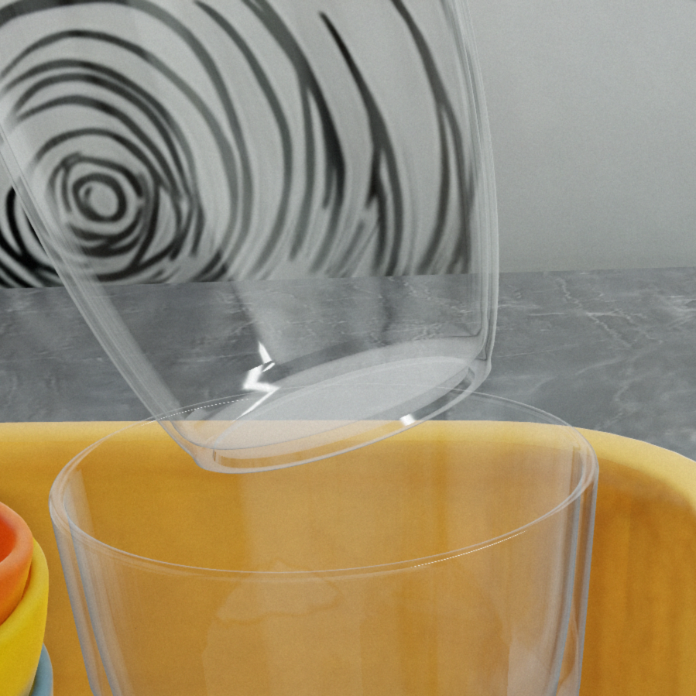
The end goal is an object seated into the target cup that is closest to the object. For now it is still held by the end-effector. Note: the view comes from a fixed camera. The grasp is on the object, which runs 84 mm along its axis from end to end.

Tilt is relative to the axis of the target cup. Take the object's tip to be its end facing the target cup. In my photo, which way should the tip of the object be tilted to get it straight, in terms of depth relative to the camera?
Away from the camera
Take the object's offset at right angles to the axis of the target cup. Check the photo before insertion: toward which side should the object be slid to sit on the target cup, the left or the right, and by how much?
The left, 4 mm
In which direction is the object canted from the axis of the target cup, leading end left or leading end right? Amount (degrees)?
14 degrees right
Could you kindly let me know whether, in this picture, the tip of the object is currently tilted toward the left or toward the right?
The tip is tilted toward the right.
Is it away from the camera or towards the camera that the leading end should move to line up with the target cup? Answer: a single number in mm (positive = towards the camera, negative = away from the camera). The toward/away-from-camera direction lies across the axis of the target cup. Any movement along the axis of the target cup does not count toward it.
0
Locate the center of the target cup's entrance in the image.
(322, 468)
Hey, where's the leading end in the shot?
(343, 413)
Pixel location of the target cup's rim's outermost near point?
(328, 570)
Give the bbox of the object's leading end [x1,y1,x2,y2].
[194, 356, 492, 476]
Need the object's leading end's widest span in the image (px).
313
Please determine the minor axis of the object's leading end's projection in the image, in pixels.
74
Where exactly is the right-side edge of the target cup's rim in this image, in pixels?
(582, 450)
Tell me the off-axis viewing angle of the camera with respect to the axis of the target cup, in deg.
70
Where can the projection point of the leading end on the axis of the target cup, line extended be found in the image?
(319, 415)
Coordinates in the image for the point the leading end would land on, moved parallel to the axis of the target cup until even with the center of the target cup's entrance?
(346, 467)
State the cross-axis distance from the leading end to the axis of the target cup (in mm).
4
